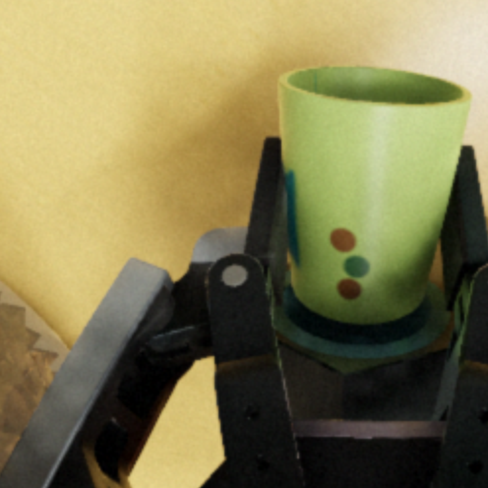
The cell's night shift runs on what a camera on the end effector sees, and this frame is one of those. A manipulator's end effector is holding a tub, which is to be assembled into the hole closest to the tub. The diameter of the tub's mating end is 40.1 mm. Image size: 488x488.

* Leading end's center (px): (358, 286)
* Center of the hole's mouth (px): (357, 301)
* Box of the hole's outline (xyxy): [281, 266, 431, 345]
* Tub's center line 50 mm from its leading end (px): (373, 105)
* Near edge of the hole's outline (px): (353, 344)
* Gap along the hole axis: 3.5 mm
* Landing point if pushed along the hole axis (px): (357, 297)

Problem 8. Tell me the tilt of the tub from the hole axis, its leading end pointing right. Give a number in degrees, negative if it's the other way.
0

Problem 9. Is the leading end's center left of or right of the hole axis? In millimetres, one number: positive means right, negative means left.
0.1

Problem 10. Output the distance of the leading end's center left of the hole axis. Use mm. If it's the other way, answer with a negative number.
-0.1

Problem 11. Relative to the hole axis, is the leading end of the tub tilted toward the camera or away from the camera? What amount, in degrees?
Away, 3°

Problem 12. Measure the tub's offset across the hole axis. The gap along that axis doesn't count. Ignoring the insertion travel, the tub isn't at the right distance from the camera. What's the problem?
It's too far from the camera.

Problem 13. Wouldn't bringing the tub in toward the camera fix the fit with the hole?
Yes
